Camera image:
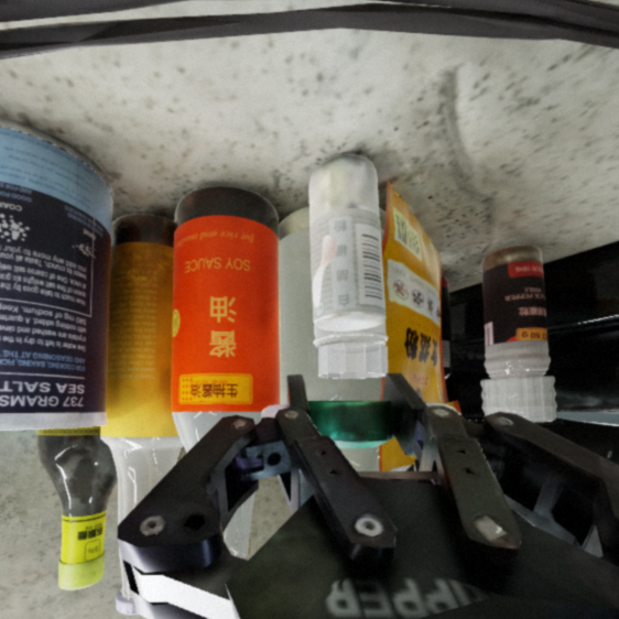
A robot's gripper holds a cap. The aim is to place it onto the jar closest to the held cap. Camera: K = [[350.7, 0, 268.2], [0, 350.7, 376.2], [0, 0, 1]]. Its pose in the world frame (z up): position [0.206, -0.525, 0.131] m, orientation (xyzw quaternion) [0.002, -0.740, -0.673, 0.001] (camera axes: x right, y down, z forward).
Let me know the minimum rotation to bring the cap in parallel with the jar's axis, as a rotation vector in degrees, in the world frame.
[2, 0, 0]

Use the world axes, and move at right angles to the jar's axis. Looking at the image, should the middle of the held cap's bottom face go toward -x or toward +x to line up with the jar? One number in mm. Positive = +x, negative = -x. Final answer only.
-9

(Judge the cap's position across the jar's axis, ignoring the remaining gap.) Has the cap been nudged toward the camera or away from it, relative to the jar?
Toward it

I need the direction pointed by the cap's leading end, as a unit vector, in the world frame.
[0.01, -0.04, -1.00]

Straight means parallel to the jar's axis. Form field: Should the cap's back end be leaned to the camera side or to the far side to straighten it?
The back end should be leaned 2° to the camera side.

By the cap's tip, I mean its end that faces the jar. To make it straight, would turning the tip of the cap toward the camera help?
No
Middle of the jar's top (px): [351, 376]
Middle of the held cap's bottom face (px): [344, 401]
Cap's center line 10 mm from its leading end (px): [345, 422]
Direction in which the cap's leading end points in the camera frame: [-0.01, -1.00, 0.06]

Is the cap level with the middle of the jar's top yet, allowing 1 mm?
No
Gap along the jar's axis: 14 mm
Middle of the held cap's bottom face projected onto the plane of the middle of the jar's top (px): [344, 371]
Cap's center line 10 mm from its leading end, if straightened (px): [345, 422]
